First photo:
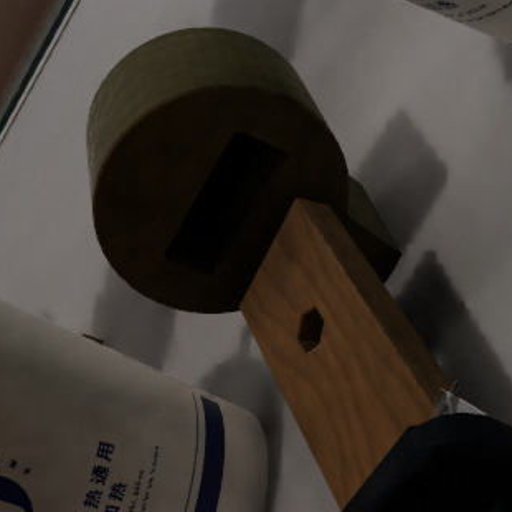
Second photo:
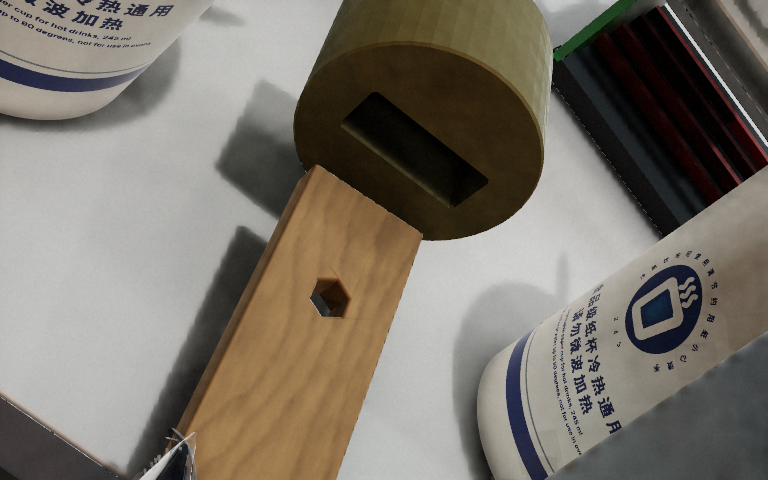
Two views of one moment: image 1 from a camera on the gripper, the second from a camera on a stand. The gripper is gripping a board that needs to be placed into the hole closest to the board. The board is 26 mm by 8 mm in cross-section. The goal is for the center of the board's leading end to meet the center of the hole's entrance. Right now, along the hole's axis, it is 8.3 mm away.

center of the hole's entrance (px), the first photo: (225, 206)
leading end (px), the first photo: (283, 256)
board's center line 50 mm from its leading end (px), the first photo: (389, 436)
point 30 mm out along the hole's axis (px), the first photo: (252, 288)
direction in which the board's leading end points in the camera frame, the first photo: [-0.38, -0.51, 0.77]
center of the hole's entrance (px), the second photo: (415, 153)
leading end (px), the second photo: (362, 206)
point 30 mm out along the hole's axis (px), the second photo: (385, 264)
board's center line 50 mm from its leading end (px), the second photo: (265, 434)
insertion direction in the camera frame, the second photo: [0.19, -0.71, 0.68]
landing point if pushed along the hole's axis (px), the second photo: (370, 179)
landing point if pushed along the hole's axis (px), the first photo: (275, 235)
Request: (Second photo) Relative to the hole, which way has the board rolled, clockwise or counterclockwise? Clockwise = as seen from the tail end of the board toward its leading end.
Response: counterclockwise
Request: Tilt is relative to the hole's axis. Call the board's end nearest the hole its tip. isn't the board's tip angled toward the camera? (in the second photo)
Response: yes
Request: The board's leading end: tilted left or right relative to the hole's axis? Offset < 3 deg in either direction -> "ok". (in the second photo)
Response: right
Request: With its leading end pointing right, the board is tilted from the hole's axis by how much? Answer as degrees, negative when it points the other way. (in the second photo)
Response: 4.9
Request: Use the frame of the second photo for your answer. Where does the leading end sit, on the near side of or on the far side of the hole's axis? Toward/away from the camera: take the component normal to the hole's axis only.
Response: far side
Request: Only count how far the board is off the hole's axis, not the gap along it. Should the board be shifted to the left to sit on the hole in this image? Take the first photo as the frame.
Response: Yes
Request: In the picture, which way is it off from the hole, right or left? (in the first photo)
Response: right
